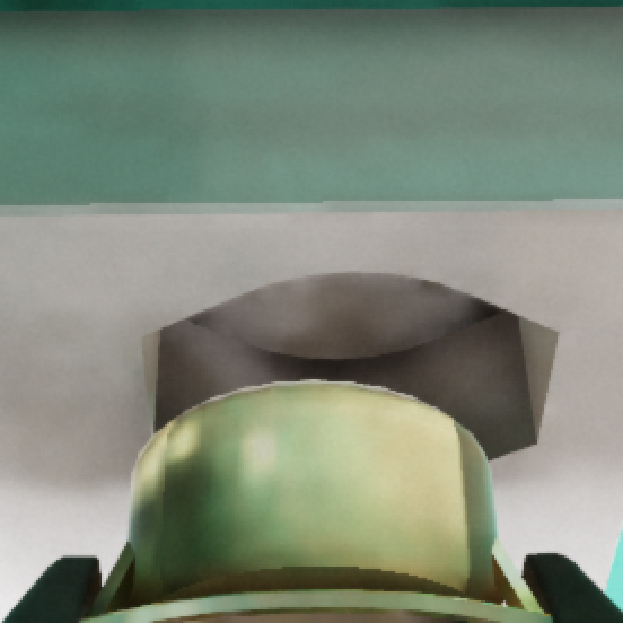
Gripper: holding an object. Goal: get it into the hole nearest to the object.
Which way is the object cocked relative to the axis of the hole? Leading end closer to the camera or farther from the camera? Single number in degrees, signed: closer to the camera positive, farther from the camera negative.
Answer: 5
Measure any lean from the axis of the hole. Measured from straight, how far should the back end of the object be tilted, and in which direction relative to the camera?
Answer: 5°, toward the camera
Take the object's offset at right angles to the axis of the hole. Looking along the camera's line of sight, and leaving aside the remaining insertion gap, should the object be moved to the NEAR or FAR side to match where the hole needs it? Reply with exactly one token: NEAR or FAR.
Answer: NEAR
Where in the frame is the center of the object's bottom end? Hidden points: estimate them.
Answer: [310, 455]
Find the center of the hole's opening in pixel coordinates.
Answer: [348, 393]
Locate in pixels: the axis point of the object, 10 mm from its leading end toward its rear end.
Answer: [312, 584]
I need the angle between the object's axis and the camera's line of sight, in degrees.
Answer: 62
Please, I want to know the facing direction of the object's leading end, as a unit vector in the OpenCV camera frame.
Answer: [-0.02, -0.75, 0.66]
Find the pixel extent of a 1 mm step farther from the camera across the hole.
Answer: 7.8
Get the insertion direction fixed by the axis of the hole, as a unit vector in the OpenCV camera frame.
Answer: [-0.02, -0.69, 0.72]
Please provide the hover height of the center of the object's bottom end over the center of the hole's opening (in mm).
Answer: 4
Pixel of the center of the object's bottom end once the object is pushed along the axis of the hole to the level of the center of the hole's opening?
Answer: [309, 410]
